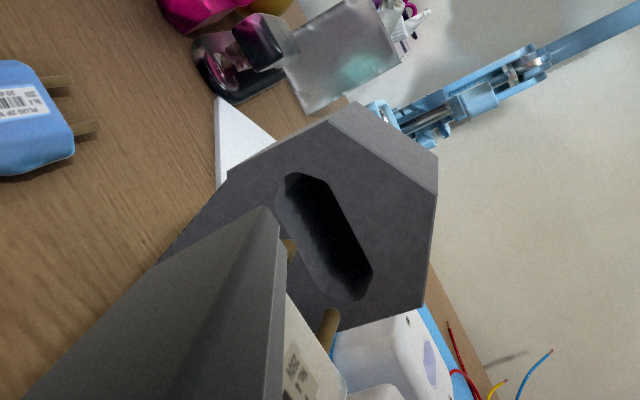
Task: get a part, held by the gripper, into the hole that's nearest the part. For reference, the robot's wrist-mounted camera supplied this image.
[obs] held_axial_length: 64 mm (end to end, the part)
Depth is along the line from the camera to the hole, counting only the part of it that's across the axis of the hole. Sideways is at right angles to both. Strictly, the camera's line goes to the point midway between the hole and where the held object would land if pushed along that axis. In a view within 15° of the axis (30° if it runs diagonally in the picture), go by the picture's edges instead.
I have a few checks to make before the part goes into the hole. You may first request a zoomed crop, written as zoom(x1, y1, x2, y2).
zoom(190, 70, 490, 370)
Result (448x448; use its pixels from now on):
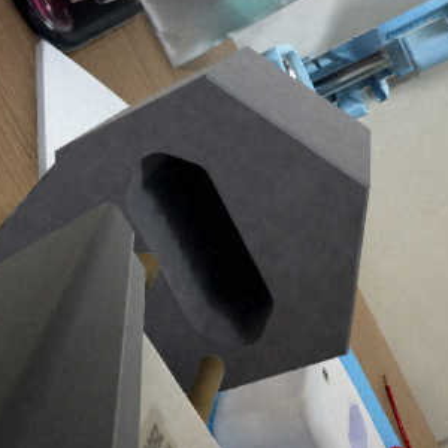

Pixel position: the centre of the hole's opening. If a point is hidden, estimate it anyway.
(199, 253)

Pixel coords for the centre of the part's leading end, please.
(182, 310)

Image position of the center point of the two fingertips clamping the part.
(151, 446)

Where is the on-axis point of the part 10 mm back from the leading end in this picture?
(163, 353)

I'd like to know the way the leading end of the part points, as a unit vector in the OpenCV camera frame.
[0.25, -0.42, 0.87]

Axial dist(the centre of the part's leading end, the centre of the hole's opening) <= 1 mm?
No

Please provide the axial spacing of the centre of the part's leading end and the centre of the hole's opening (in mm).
18.5

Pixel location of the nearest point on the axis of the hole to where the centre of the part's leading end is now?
(169, 304)

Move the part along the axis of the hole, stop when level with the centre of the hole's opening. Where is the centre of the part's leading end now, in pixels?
(210, 259)

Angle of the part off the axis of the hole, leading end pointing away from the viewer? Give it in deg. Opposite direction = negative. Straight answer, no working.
-5

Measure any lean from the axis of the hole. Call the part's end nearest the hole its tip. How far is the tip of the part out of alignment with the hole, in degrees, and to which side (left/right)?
3 degrees, left

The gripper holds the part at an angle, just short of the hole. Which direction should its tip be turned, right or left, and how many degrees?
Right, 3 degrees
